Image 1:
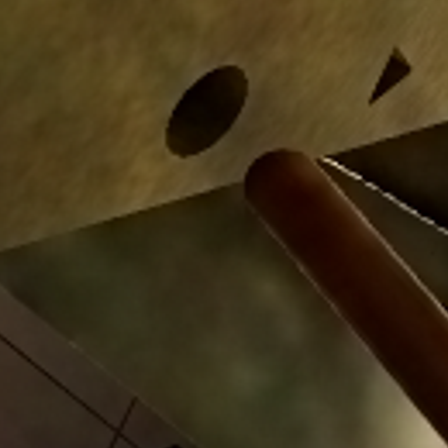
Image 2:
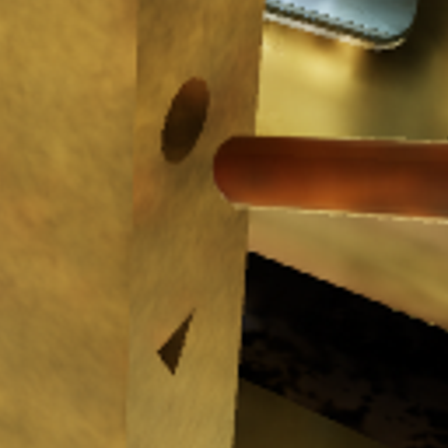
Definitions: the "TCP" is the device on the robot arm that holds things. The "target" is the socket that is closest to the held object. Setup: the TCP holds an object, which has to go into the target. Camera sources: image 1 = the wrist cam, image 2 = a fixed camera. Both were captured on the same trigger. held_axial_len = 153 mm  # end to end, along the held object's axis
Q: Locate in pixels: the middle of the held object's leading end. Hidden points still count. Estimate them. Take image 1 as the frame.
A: (272, 172)
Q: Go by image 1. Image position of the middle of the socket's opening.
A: (207, 112)
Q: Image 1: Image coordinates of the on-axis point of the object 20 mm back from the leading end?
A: (369, 289)
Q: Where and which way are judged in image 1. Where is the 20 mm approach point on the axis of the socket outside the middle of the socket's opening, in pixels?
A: (347, 217)
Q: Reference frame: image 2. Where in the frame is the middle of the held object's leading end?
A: (227, 168)
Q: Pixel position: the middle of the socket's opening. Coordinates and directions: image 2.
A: (186, 120)
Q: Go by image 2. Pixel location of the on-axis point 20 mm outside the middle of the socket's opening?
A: (319, 167)
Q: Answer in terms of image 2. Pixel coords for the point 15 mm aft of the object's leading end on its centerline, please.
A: (327, 173)
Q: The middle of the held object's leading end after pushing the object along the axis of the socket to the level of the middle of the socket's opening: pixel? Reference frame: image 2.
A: (173, 148)
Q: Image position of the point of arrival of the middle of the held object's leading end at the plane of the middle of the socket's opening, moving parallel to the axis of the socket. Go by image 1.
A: (216, 130)
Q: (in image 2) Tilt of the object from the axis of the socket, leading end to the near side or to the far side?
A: far side
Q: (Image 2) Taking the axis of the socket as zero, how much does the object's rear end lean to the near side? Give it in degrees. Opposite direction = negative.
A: 12
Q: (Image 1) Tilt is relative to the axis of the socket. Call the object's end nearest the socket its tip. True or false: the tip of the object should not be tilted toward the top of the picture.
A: True
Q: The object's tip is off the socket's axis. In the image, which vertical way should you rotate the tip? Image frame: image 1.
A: Down
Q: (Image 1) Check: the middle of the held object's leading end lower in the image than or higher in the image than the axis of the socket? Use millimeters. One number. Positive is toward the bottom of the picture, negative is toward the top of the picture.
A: 1.1
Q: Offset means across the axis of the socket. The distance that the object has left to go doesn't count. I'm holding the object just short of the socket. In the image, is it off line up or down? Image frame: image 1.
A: down
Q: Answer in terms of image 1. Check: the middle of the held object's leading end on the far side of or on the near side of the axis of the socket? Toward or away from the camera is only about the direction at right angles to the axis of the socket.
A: far side
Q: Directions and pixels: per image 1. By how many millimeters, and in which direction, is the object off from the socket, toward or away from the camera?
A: 4.0 mm away from the camera
